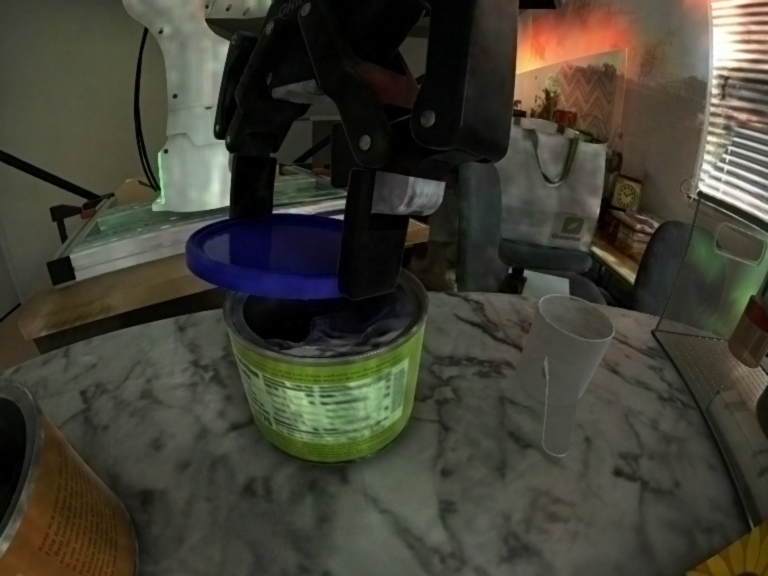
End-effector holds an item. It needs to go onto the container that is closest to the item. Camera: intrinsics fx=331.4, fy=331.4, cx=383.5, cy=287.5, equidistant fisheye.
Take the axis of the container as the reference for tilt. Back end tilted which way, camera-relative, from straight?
Away from the camera.
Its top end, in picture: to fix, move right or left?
left
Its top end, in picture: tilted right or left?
right
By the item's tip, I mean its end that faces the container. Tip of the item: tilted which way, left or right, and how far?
6.5° to the left
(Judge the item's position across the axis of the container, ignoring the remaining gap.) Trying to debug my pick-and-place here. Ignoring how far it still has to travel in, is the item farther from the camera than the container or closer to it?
Farther
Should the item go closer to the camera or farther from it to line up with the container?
Closer
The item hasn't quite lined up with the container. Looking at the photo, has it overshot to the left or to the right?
It has overshot to the left.
